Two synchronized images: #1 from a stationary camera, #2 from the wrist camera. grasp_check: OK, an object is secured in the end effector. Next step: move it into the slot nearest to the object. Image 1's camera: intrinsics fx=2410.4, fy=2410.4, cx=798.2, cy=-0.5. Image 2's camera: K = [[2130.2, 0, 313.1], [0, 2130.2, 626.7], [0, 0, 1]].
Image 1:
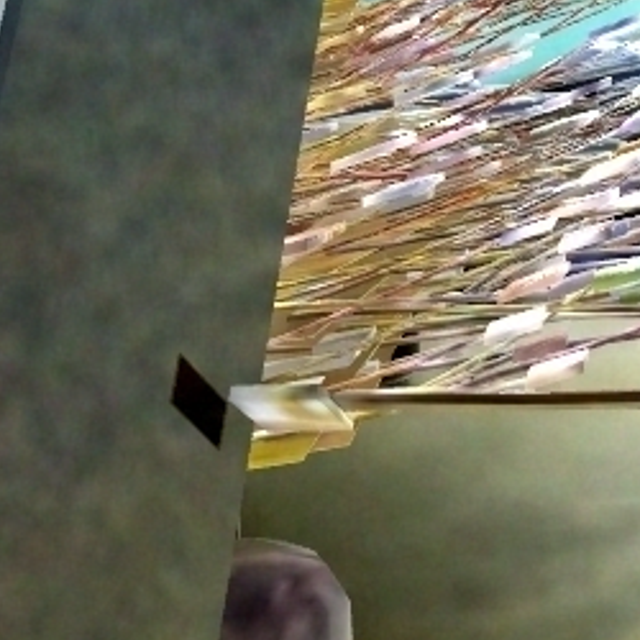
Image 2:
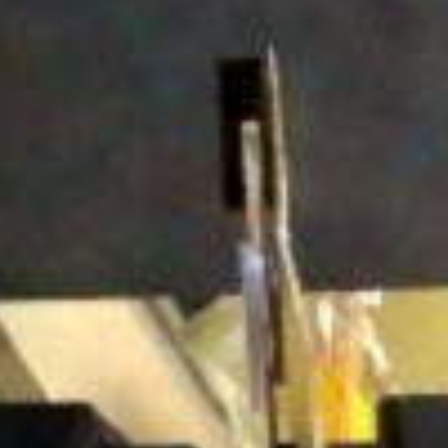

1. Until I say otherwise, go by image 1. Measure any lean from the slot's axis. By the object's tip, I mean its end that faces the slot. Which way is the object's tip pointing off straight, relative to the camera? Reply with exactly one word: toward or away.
away
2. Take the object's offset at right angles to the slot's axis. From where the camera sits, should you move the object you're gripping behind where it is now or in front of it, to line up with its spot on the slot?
In front
